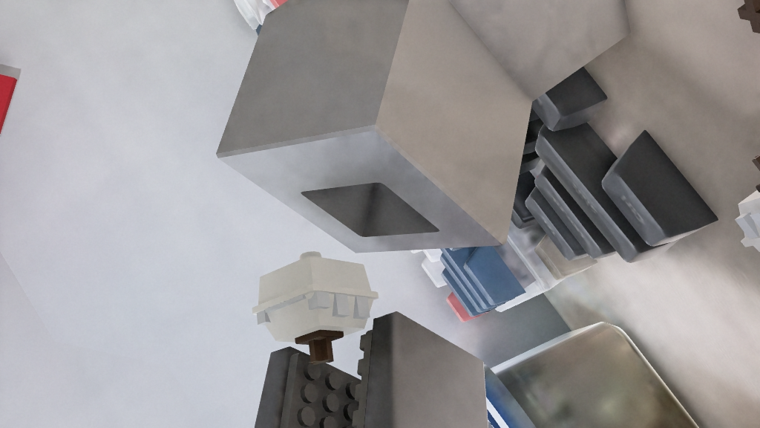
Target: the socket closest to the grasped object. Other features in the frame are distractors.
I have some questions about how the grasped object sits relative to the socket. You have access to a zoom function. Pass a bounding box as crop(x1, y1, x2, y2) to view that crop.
crop(170, 28, 570, 428)
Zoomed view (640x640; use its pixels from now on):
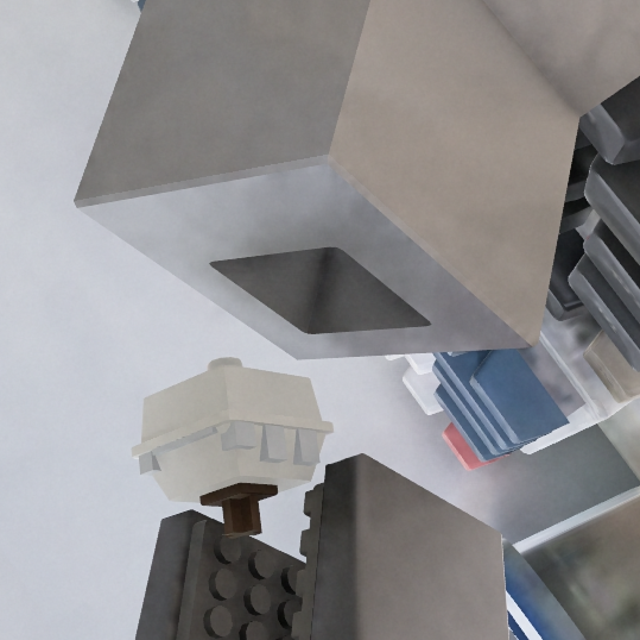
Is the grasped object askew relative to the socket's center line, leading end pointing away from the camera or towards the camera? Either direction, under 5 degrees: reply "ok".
ok
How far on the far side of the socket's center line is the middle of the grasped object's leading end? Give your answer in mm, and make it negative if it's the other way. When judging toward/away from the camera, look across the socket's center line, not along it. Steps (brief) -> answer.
Leading end at [224, 361], socket at [320, 294]
Gap along the axis ≈ 6.6 mm
Pushed straight in, it lands at [240, 305]
Its miss has a component of 32.5 px away from the camera
Scale that way ≈ 3.64 px/mm
Offset = 32.5 / 3.64 = 8.9 mm
Answer: +8.9
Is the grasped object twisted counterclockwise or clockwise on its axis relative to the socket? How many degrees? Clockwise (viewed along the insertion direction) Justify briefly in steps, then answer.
Across its leading end, its midline runs from [211, 359] to [237, 363]
Matched to the socket, that would run from [212, 358] to [235, 364]
So it's rolled about 6° counterclockwise
Answer: Counterclockwise, 6 degrees
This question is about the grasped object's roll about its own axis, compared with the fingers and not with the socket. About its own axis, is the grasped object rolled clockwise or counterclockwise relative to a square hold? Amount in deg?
Counterclockwise, 1 degree
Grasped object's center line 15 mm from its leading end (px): [240, 502]
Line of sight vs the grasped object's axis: 73 degrees
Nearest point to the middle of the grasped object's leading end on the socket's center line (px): [305, 353]
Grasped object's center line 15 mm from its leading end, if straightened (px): [184, 497]
